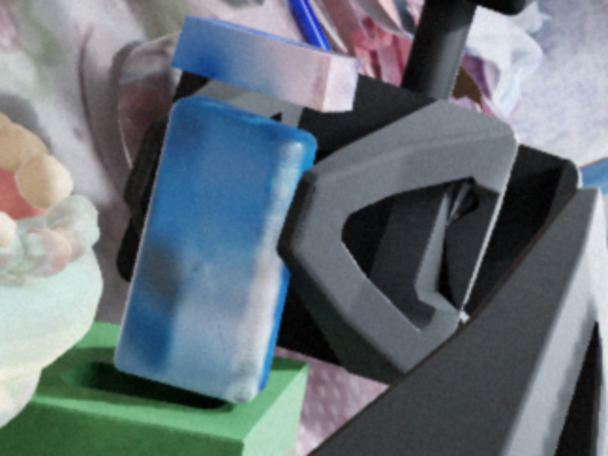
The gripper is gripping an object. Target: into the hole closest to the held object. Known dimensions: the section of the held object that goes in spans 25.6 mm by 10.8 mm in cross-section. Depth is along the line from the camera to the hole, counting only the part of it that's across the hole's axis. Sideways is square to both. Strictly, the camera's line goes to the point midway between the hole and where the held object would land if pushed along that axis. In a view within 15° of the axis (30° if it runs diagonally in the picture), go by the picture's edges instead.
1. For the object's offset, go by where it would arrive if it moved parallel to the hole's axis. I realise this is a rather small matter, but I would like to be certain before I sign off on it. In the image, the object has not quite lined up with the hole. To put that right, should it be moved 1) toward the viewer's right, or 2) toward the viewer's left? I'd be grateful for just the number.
2
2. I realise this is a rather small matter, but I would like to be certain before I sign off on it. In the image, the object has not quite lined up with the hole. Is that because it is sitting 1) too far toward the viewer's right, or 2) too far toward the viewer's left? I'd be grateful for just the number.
1
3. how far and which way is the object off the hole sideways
6 mm right
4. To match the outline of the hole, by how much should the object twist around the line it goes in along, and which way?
Anticlockwise, 7.7°.
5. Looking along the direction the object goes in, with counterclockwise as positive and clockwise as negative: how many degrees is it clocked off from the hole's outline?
-7.7°
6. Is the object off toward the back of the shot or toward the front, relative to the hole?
Toward the front
